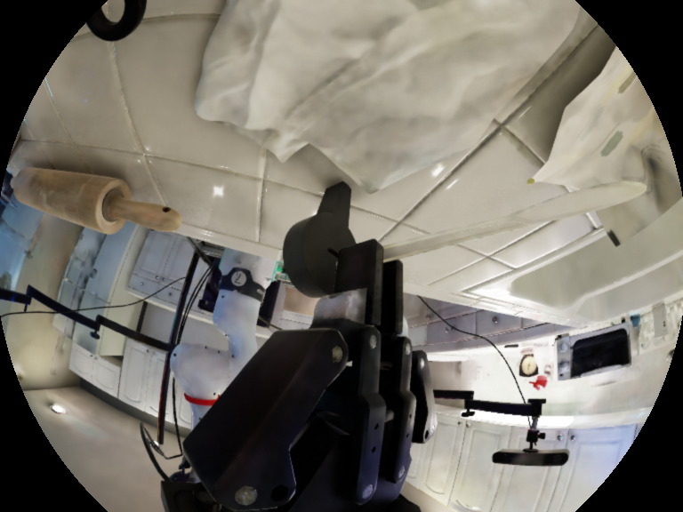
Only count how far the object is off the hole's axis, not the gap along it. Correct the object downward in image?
No
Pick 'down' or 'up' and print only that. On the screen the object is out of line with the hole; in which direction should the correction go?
up
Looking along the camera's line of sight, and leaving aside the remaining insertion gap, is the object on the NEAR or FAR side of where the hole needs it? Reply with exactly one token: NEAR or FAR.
NEAR
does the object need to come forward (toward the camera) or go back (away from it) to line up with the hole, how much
back, 2.6 mm
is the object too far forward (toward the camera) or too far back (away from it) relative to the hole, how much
too far forward, 2.6 mm
